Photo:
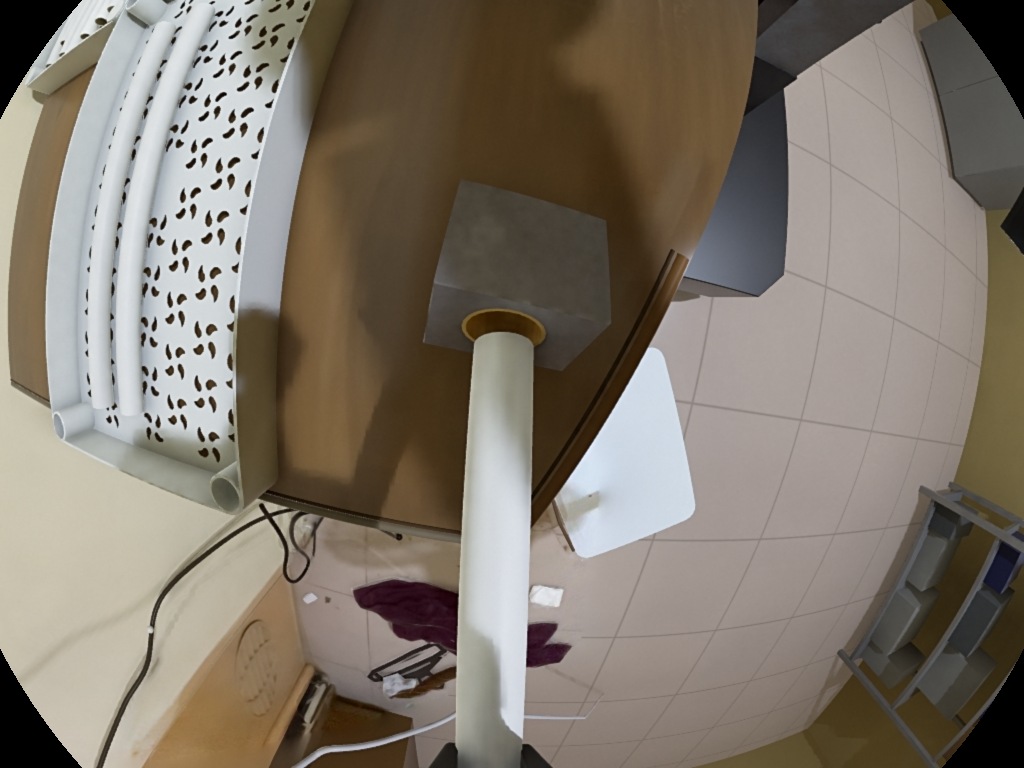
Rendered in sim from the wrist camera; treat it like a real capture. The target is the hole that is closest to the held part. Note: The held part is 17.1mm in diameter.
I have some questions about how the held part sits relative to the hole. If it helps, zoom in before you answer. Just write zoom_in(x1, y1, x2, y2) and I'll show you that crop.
zoom_in(350, 250, 680, 580)
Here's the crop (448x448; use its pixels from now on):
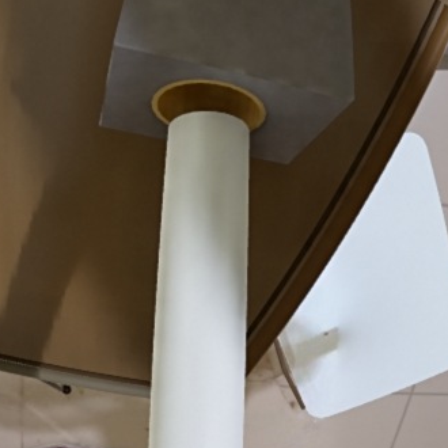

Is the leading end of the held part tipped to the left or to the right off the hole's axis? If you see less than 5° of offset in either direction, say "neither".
neither
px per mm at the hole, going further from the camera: 2.3

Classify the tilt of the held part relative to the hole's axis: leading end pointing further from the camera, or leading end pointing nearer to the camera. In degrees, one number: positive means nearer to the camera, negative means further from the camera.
-1
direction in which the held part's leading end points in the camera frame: [0.03, -0.93, 0.38]
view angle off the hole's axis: 61°

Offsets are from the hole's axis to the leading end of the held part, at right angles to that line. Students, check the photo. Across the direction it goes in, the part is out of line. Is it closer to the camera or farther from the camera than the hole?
Farther
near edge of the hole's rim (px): (211, 83)
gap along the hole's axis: 2.7 mm
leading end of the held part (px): (208, 131)
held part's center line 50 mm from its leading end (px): (198, 372)
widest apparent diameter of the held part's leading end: 80 px
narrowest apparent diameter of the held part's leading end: 37 px
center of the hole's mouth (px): (208, 110)
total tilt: 4°
